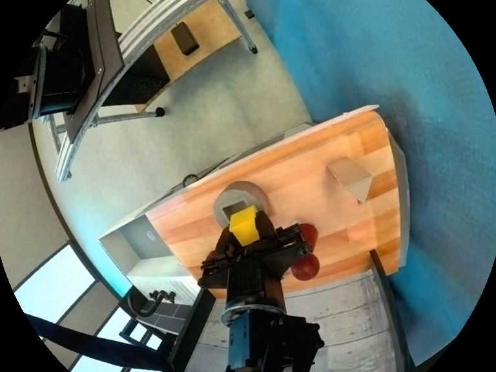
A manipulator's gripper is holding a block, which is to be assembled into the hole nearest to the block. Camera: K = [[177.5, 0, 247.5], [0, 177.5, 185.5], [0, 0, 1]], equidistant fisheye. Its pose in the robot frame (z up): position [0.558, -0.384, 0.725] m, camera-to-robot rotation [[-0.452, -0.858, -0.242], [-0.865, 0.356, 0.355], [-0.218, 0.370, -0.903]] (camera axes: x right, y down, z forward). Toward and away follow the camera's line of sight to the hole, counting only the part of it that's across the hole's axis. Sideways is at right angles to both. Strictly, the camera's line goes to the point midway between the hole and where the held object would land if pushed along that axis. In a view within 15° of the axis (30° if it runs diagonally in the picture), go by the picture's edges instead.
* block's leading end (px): (248, 219)
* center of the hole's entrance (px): (238, 215)
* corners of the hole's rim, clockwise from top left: (221, 208), (243, 200), (255, 221), (233, 228)
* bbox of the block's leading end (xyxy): [230, 204, 265, 233]
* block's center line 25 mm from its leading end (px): (248, 232)
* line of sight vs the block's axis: 32°
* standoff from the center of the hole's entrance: 5 mm
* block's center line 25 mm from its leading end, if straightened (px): (243, 232)
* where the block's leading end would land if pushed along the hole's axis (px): (249, 217)
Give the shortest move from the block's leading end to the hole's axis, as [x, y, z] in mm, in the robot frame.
[7.4, 10.8, 0.0]
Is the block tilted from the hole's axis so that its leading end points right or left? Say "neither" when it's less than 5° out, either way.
left
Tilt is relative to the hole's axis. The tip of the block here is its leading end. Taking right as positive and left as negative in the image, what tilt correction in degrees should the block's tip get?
12°
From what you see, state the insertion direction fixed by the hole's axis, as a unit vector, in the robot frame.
[0.00, 0.00, -1.00]
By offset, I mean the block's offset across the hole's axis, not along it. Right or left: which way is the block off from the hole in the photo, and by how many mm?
Right, 13 mm
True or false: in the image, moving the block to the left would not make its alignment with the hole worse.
True
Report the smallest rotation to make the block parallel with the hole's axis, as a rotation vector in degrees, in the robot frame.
[-12, 5, 0]
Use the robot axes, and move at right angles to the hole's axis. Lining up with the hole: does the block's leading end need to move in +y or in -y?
+y
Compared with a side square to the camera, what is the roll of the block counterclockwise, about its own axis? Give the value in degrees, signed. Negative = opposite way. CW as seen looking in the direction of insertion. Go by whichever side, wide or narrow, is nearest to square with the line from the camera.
26
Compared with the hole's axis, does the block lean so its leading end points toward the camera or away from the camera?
away
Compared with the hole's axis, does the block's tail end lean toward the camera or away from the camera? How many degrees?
toward, 6°
